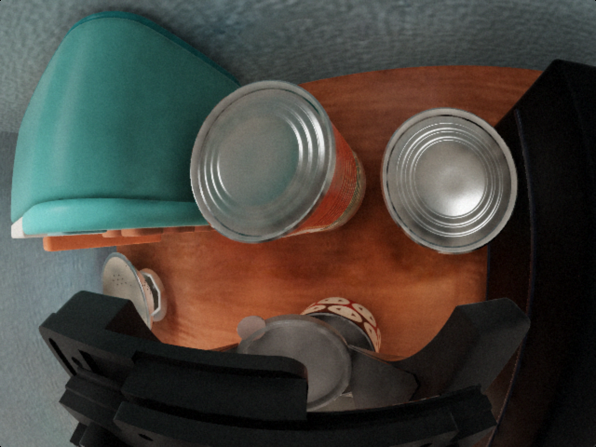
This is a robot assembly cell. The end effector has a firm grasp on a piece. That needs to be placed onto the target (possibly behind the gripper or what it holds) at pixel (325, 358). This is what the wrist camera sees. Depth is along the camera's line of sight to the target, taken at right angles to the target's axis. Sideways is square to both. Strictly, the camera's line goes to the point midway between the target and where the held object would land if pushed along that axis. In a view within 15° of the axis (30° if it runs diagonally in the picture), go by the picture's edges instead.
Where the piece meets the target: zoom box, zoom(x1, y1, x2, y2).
zoom(190, 197, 440, 447)
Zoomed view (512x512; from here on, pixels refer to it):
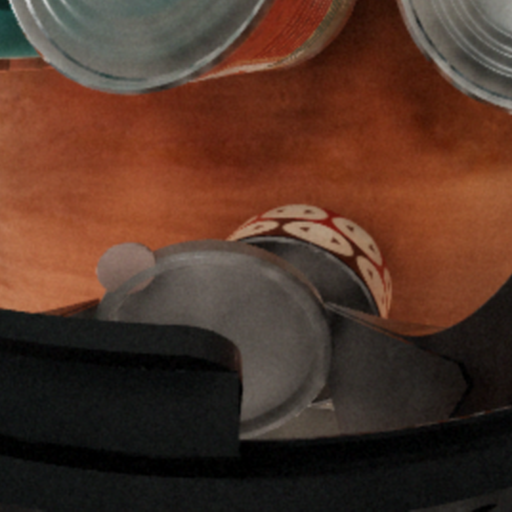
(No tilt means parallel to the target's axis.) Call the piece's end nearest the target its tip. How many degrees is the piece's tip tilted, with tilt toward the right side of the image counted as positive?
-20°
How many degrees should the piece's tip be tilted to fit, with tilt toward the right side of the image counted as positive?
20°
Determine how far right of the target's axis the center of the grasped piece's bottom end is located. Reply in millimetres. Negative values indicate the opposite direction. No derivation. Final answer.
-13.7
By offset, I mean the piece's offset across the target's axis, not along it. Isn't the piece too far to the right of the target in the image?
No
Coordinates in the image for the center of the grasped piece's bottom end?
(212, 341)
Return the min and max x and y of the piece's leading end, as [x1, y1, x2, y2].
[96, 238, 329, 423]
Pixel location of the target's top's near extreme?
(331, 252)
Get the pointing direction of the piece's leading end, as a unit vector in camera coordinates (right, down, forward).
[0.01, -0.05, 1.00]
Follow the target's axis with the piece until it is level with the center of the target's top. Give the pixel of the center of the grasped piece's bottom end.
(231, 317)
